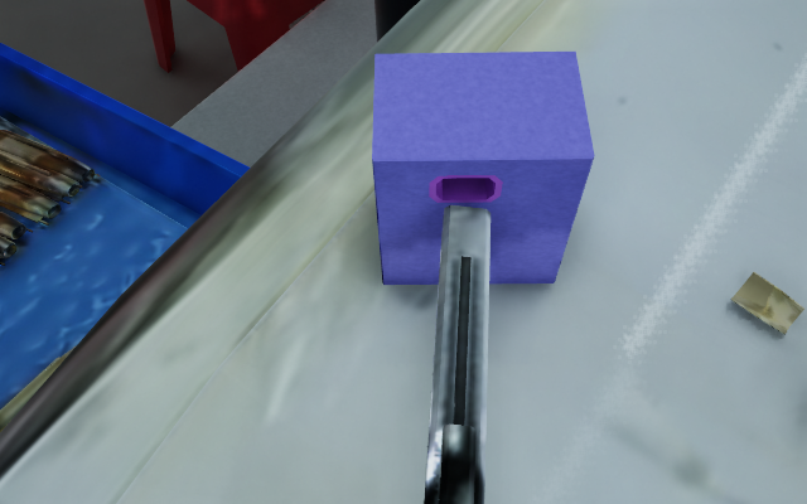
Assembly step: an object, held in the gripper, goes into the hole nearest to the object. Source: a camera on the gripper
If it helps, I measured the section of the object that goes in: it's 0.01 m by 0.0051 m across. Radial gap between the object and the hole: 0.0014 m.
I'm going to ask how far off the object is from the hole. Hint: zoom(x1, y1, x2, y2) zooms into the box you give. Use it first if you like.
zoom(360, 130, 590, 360)
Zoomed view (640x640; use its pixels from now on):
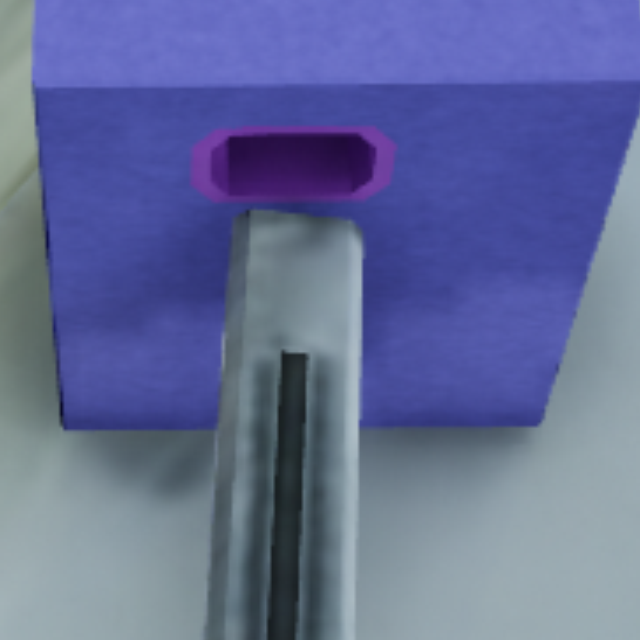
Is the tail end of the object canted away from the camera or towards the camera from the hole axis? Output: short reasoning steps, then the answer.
Leading end at [296, 234]
30 mm back along its center line: [280, 572]
If it were straight, that would be at [316, 585]
The difference has a component of 12.4 px towards the camera
At about 6.23 px/mm, that's 12.4 / 6.23 = 2.0 mm
Its tail end leans asin(2.0 / 30) = 4° that way, so its leading end points away from the camera
Final answer: Towards
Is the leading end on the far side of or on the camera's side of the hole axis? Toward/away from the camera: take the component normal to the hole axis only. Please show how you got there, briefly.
Leading end at [296, 234], hole at [292, 164]
Gap along the axis ≈ 5.5 mm
Pushed straight in, it lands at [292, 177]
Its miss has a component of 12.4 px away from the camera
Scale that way ≈ 7.63 px/mm
Offset = 12.4 / 7.63 = 1.6 mm
Final answer: Far side
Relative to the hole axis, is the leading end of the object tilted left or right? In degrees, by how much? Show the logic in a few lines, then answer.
Leading end at [296, 234]
30 mm back along its center line: [280, 572]
If it were straight, that would be at [316, 585]
The difference has a component of 34.6 px left
At about 14.51 px/mm, that's 34.6 / 14.51 = 2.4 mm
Its tail end leans asin(2.4 / 30) = 5° that way, so its leading end points right
Final answer: Right, 5°
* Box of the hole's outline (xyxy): [209, 133, 376, 195]
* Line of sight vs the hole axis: 53°
